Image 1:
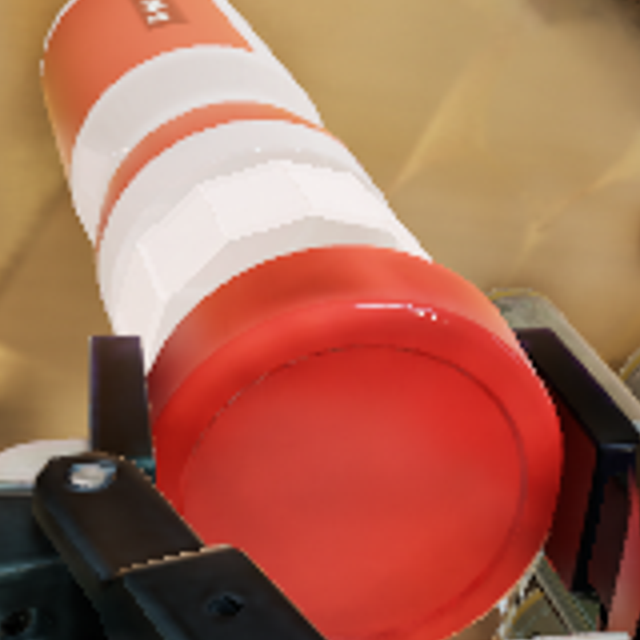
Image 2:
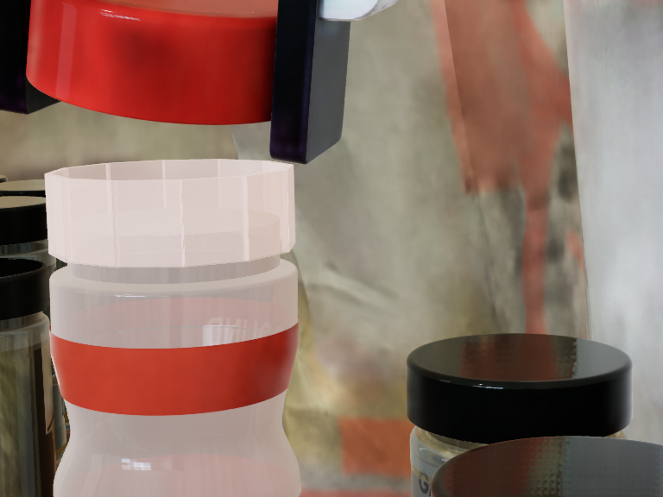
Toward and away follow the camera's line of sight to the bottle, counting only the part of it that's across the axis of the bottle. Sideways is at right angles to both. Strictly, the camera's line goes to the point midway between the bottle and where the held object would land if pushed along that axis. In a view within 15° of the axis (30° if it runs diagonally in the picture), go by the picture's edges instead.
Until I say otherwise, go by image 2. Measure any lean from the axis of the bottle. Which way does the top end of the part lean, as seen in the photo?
Right
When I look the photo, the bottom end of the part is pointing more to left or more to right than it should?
left
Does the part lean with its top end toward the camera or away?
toward
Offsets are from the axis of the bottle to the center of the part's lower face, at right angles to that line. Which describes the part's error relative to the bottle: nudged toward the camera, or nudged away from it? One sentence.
It's nudged away from the camera.
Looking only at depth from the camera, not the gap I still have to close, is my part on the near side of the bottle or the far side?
It's on the far side.
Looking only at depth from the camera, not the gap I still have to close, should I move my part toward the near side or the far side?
Toward the near side.
